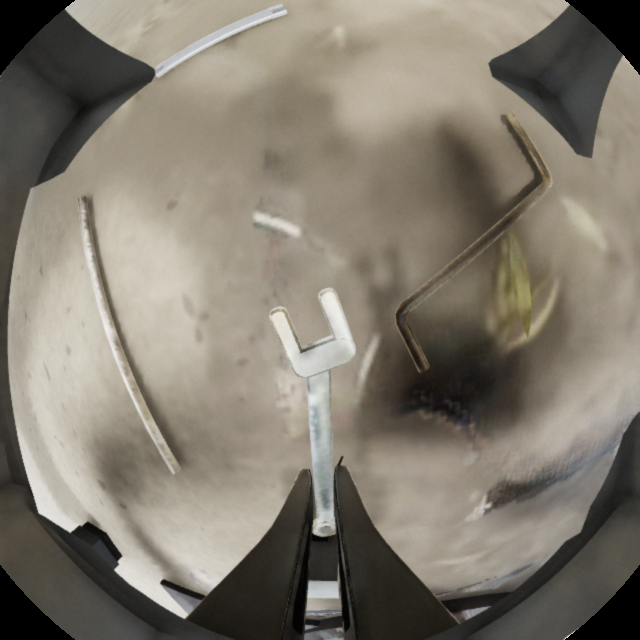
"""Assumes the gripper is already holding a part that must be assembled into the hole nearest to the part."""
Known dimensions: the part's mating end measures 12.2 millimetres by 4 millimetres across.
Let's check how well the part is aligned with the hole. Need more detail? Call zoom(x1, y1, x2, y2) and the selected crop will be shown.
zoom(260, 450, 360, 550)
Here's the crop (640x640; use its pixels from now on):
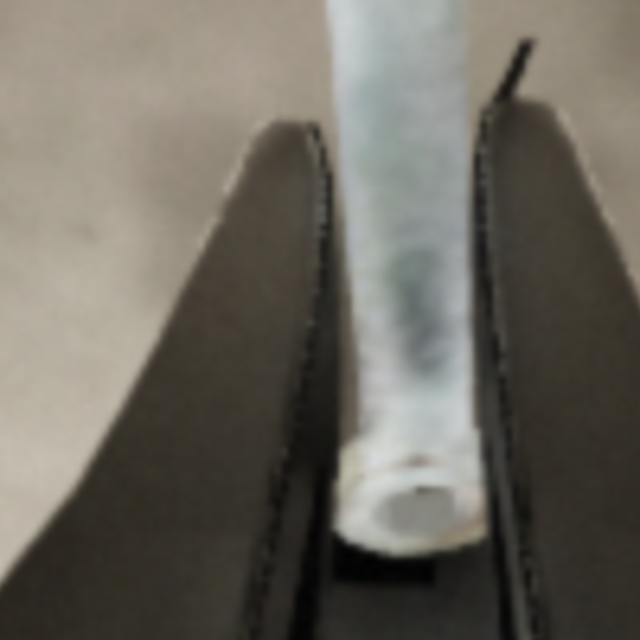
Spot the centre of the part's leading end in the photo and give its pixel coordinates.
[422, 531]
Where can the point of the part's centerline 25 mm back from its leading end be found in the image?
[412, 340]
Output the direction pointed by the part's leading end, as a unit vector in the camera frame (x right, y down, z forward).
[0.04, 0.96, 0.26]
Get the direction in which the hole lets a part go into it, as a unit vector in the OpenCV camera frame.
[0.07, 0.95, 0.31]
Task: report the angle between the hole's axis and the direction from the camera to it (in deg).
27
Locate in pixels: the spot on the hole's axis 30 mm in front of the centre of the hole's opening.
[304, 350]
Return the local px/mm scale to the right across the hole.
13.7
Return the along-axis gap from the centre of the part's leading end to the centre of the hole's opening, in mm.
3.7
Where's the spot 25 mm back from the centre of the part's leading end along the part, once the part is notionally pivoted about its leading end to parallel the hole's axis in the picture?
[400, 358]
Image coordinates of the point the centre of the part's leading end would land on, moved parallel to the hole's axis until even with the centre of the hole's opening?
[425, 552]
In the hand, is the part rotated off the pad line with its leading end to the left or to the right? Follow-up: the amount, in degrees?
1 deg right
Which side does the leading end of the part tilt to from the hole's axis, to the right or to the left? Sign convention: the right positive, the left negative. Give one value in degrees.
-2
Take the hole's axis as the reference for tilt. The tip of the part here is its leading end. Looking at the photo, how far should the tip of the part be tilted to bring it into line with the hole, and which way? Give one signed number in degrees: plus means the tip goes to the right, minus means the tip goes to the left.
2°
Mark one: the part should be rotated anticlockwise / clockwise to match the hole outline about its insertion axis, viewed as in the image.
clockwise
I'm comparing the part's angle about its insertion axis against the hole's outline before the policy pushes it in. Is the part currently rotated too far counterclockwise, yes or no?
Yes.
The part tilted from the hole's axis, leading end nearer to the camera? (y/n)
yes
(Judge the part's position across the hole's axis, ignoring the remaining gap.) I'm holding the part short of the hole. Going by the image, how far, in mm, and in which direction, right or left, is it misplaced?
5.8 mm, right
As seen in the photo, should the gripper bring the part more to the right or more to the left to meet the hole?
It should bring it more to the left.
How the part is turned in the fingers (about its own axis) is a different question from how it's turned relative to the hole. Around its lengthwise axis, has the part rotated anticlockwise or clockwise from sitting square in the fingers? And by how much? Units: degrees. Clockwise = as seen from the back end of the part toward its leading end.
8 deg anticlockwise
